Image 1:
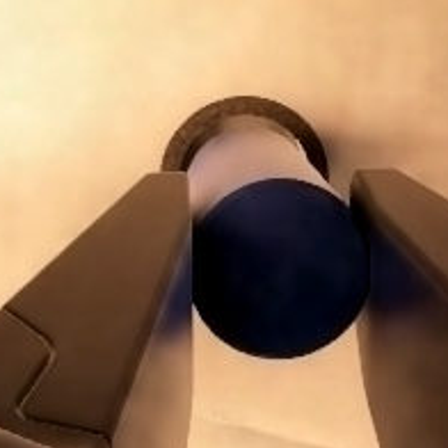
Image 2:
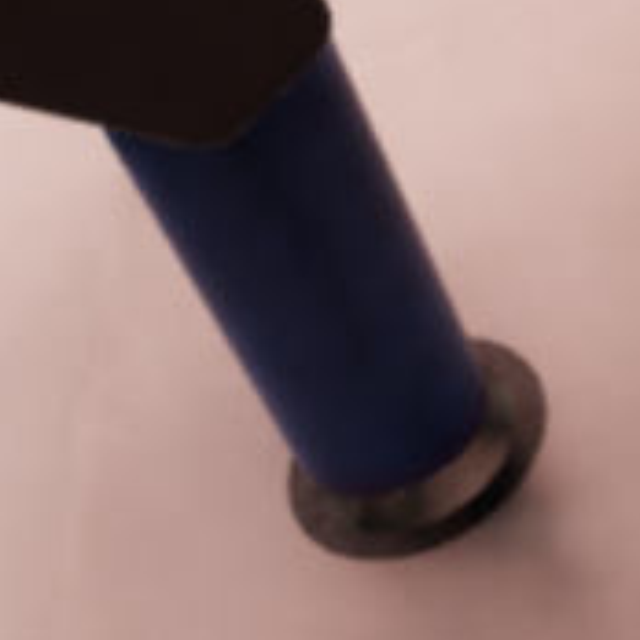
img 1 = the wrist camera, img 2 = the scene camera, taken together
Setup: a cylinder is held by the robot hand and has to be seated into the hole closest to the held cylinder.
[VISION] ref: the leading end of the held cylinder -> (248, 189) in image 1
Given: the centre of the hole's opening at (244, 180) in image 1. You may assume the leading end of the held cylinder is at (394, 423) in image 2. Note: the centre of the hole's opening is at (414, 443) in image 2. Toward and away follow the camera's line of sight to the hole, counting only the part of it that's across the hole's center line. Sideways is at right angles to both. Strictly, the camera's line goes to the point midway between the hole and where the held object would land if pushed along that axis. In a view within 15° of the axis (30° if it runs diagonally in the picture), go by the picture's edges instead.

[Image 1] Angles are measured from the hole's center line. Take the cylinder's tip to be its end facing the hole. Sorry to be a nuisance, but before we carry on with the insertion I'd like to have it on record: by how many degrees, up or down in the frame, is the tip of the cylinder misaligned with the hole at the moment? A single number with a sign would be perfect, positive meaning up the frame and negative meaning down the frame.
-4°
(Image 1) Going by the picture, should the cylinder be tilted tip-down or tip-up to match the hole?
tip-up
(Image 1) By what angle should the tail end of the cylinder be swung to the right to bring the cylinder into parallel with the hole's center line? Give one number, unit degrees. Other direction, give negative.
3
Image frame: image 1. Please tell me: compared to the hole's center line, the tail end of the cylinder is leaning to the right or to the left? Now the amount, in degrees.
Left, 3 deg
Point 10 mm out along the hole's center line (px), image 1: (253, 198)
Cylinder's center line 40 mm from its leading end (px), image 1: (274, 250)
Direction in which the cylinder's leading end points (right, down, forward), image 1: [0.05, -0.18, 0.98]
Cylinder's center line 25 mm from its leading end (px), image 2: (265, 173)
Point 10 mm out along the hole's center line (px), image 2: (360, 361)
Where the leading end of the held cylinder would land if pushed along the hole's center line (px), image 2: (409, 447)
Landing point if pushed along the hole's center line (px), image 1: (246, 183)
